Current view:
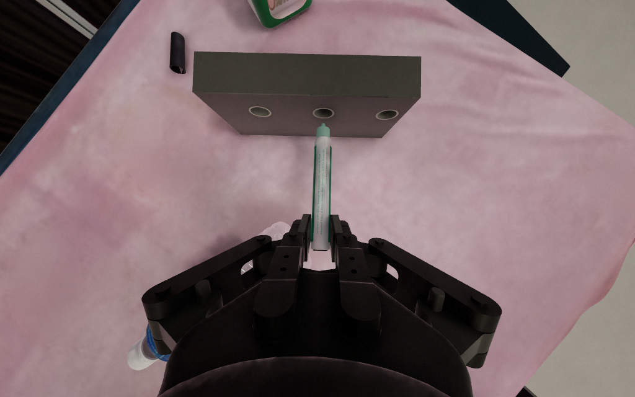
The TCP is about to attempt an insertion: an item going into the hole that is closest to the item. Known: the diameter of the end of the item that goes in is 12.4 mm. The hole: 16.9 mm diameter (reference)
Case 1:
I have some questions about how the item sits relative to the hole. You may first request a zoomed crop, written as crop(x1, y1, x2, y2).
crop(280, 90, 380, 190)
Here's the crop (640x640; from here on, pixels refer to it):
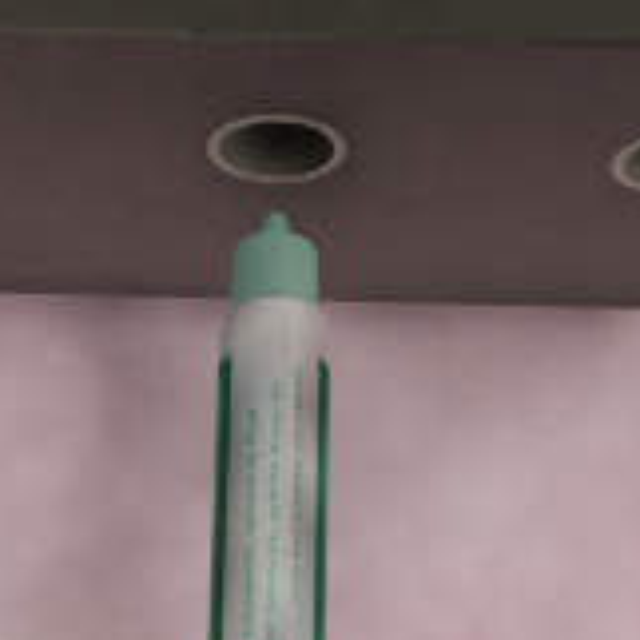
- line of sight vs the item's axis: 54°
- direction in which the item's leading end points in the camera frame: [0.03, -0.97, 0.24]

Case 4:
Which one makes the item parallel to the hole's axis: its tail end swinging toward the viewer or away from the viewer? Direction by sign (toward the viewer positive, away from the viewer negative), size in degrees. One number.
-13
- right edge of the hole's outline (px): (335, 151)

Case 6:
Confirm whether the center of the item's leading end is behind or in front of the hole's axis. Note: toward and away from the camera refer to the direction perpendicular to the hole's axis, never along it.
behind

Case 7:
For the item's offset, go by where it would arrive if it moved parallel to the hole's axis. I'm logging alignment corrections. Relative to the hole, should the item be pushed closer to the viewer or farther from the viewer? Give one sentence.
It should be pushed closer to the viewer.
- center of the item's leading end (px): (276, 214)
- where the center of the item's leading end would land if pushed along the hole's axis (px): (277, 169)
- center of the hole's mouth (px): (276, 150)
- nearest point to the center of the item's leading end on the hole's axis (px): (275, 197)
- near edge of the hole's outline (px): (277, 120)
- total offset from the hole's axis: 5.7 mm
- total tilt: 13°
